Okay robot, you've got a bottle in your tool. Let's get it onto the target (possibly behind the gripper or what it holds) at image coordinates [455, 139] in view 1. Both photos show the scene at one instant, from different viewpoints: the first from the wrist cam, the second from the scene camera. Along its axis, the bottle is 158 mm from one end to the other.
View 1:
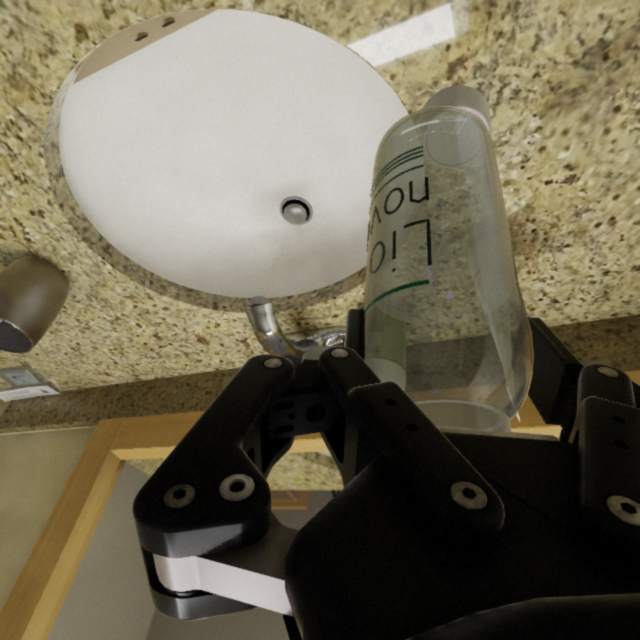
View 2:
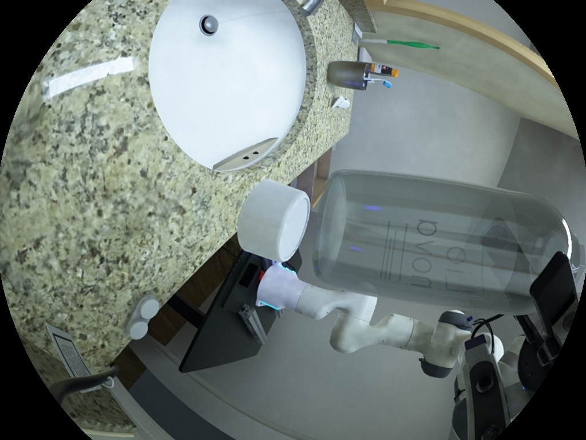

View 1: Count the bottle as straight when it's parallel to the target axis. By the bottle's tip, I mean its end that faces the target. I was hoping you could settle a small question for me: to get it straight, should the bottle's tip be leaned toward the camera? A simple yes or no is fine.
No
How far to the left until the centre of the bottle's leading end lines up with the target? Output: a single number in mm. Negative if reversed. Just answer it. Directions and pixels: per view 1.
-11.9
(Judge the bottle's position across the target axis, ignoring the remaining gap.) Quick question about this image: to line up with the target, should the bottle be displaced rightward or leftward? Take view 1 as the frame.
It should be displaced rightward.
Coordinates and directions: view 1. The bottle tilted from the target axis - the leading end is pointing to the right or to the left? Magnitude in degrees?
1.3° right
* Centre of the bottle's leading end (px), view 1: (432, 156)
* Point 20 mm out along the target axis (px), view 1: (458, 160)
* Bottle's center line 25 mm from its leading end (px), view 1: (434, 192)
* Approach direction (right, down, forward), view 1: [0.13, -0.76, 0.64]
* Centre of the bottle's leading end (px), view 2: (330, 226)
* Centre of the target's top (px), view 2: (296, 228)
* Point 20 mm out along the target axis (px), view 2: (338, 243)
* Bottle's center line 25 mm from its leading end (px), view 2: (382, 233)
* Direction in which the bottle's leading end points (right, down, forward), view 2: [-0.90, -0.13, 0.41]
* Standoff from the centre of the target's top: 12.8 mm
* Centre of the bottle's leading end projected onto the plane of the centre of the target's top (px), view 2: (306, 218)
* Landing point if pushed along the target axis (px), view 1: (431, 143)
